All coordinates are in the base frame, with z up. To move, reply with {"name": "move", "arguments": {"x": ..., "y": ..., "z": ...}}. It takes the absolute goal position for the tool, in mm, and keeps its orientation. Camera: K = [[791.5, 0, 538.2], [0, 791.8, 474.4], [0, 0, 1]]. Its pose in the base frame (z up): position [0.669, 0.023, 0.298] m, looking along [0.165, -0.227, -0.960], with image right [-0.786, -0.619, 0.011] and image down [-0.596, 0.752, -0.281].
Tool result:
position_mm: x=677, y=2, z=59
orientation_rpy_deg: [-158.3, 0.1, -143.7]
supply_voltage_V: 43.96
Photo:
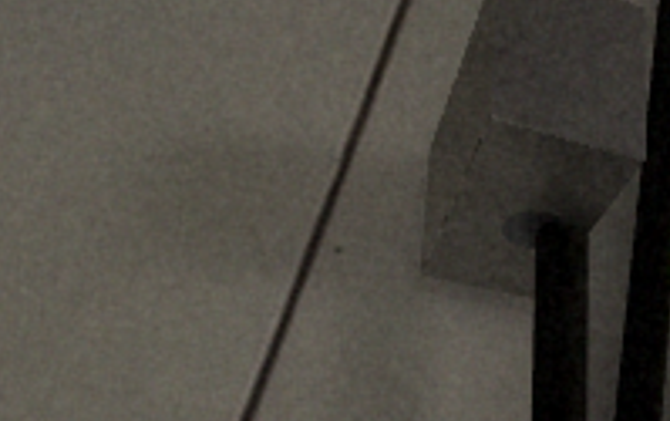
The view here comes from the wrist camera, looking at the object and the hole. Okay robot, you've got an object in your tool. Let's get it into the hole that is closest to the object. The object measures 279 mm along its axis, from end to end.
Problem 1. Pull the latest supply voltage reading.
43.96 V
